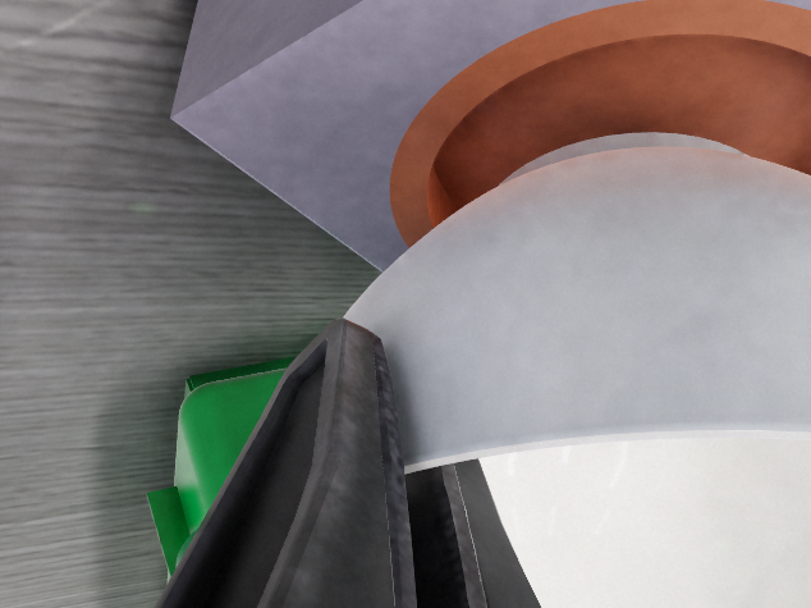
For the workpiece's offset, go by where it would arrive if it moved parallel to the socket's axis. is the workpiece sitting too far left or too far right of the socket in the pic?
too far left

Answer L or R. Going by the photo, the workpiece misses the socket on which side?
L

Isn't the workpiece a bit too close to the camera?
No

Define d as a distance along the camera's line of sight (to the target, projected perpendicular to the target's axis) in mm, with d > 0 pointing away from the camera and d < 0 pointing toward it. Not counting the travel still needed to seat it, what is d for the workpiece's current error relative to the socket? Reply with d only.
7.5

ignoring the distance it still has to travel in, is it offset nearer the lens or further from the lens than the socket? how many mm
further from the lens, 7.5 mm
